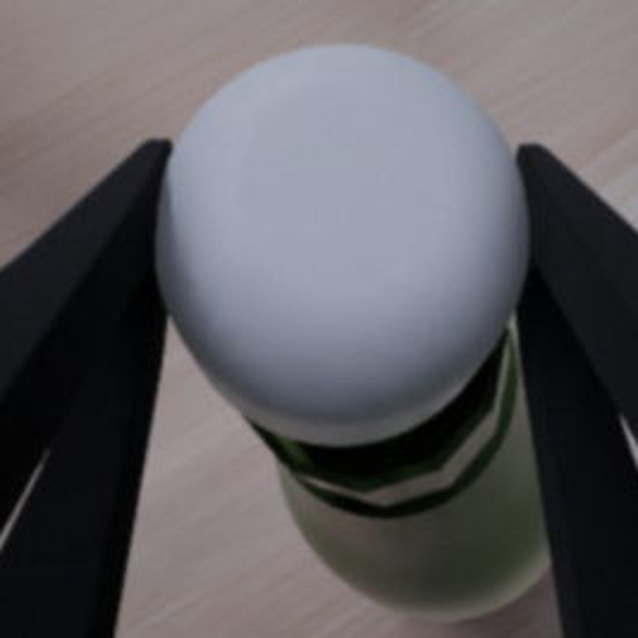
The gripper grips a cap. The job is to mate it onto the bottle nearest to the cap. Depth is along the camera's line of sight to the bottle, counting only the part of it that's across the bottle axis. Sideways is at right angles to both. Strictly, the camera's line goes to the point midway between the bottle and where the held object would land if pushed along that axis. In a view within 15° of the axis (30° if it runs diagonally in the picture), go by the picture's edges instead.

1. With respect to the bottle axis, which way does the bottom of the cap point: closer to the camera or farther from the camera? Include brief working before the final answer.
Bottom at (340, 265)
30 mm back along its center line: (347, 189)
If it were straight, that would be at (300, 186)
The difference has a component of 24.9 px closer to the camera
At about 8.87 px/mm, that's 24.9 / 8.87 = 2.8 mm
Its top leans asin(2.8 / 30) = 5° that way, so its bottom points farther from the camera
=> farther
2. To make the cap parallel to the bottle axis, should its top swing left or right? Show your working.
Bottom at (340, 265)
30 mm back along its center line: (347, 189)
If it were straight, that would be at (300, 186)
The difference has a component of 40.6 px right
At about 9.54 px/mm, that's 40.6 / 9.54 = 4.3 mm
Its top leans asin(4.3 / 30) = 8° that way, so its bottom points left
=> left
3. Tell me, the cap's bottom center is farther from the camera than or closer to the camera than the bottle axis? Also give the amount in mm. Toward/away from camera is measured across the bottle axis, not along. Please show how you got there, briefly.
Bottom at (340, 265), bottle at (364, 331)
Gap along the axis ≈ 5.2 mm
Pushed straight on, it lands at (346, 275)
Its miss has a component of 57.7 px farther from the camera
Scale that way ≈ 7.43 px/mm
Offset = 57.7 / 7.43 = 7.8 mm
=> 7.8 mm farther
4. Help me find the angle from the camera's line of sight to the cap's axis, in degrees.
15
